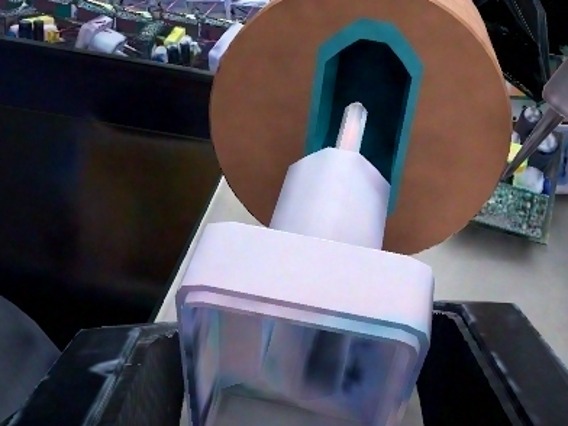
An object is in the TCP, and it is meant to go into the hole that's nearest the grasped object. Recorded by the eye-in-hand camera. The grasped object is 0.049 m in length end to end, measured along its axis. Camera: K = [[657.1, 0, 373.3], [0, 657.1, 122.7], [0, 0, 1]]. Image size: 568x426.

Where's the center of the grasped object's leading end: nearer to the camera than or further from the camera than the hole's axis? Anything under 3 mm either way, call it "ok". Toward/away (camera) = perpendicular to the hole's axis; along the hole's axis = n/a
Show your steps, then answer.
Leading end at (350, 146), hole at (358, 133)
Gap along the axis ≈ 5.7 mm
Pushed straight in, it lands at (354, 134)
Its miss has a component of 2.2 px further from the camera
Scale that way ≈ 4.89 px/mm
Offset = 2.2 / 4.89 = 0.4 mm
Answer: ok

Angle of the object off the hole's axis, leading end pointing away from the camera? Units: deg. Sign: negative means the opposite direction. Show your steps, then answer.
Leading end at (350, 146)
30 mm back along its center line: (318, 285)
If it were straight, that would be at (327, 233)
The difference has a component of 59.7 px further from the camera
At about 5.96 px/mm, that's 59.7 / 5.96 = 10.0 mm
Its back end leans asin(10.0 / 30) = 19° that way, so its leading end points nearer to the camera
Answer: -19

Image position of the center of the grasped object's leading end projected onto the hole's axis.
(355, 145)
